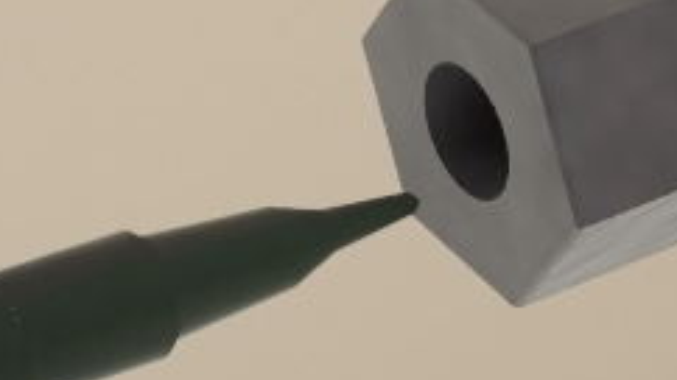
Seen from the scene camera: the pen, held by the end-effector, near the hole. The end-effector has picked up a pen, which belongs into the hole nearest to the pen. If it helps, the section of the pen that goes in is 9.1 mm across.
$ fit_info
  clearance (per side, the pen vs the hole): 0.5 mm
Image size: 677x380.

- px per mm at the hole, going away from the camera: 6.9
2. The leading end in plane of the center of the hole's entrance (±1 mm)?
no
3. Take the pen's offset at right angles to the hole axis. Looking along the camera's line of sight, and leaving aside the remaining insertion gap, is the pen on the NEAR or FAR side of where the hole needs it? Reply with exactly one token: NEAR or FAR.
NEAR
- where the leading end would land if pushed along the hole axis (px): (499, 168)
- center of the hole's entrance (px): (466, 131)
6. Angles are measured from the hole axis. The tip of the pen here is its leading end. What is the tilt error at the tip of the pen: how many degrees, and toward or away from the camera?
2° away from the camera
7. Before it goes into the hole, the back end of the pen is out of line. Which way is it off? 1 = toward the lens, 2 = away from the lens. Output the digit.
1
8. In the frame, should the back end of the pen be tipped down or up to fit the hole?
down
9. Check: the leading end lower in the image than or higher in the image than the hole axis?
lower
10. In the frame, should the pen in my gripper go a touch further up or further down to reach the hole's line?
up
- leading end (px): (421, 198)
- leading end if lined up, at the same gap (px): (388, 161)
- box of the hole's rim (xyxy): [423, 62, 509, 201]
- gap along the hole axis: 6.6 mm
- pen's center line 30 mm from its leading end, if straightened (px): (50, 343)
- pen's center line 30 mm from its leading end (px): (49, 325)
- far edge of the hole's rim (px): (433, 144)
